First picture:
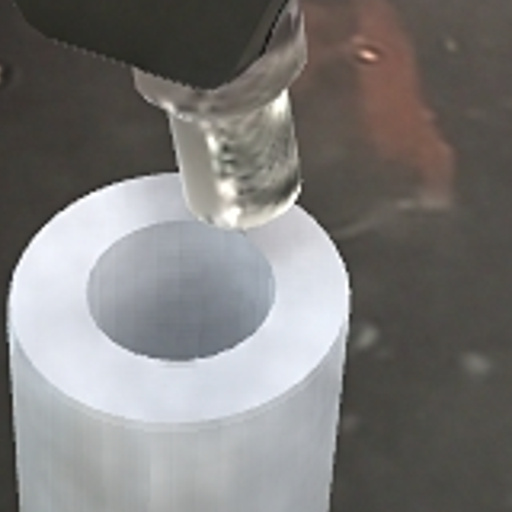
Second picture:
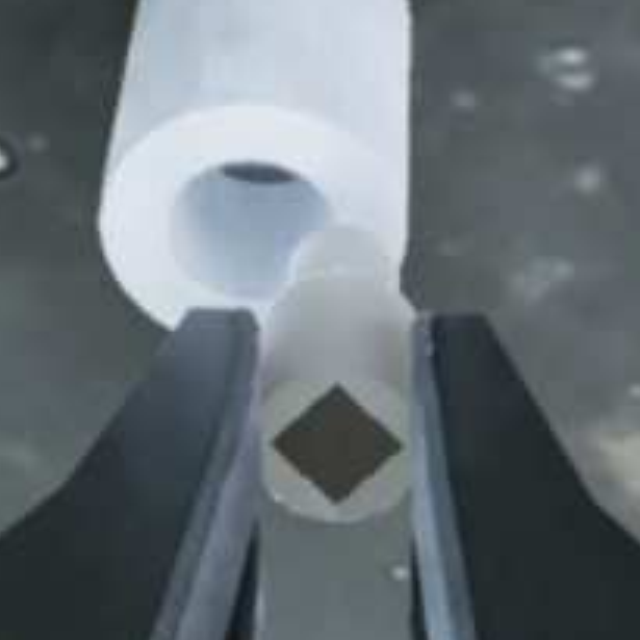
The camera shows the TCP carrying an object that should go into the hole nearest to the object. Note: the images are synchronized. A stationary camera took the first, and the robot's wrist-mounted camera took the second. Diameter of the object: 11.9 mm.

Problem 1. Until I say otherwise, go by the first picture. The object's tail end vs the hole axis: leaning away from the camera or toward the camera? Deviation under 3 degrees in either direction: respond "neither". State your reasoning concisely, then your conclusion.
If it were straight, the object would be seen about 46° from end-on
It's seen about 53° from end-on
Its tail end leans 53 - 46 = 7° away from the camera, so its leading end points toward the camera
Final answer: Away
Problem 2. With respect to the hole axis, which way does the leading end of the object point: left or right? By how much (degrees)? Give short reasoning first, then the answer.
Leading end at [244, 193]
10 mm back along its center line: [224, 80]
If it were straight, that would be at [249, 88]
The difference has a component of 25.8 px left
At about 14.52 px/mm, that's 25.8 / 14.52 = 1.8 mm
Its tail end leans asin(1.8 / 10) = 10° that way, so its leading end points right
Final answer: Right, 10 degrees
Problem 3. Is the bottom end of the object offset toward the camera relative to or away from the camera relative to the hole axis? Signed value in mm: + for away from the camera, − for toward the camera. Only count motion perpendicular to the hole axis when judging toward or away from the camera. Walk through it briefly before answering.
The first picture: leading end at [244, 193], hole at [181, 287]
The second picture: leading end at [343, 273], hole at [251, 231]
Let g be the gap along the axis, d the offset away from the first picture's camera, and s the offset to the right in the first picture
s ≈ 4.2 mm
In the first picture it looks 6.6 mm out along the axis: 0.68 g + 0.73 d - 0.02 s = 6.6
In the second picture it looks 2.3 mm out along the axis: 0.61 g - 0.42 d + 0.67 s = 2.3
Solving: g = 3.3 mm, d = 6.1 mm
Final answer: 6.1
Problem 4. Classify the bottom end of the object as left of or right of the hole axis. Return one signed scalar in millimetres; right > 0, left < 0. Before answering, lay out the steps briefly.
Leading end at [244, 193], hole at [181, 287]
Gap along the axis ≈ 3.3 mm
Pushed straight in, it lands at [242, 227]
Its miss has a component of 58.6 px right
Scale that way ≈ 14.01 px/mm
Offset = 58.6 / 14.01 = 4.2 mm
Final answer: 4.2
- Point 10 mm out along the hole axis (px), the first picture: [184, 183]
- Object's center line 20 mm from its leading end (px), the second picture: [338, 406]
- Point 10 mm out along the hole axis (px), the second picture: [242, 315]
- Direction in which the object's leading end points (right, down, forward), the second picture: [0.05, -0.23, 0.97]
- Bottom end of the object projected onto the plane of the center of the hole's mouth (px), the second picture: [345, 245]
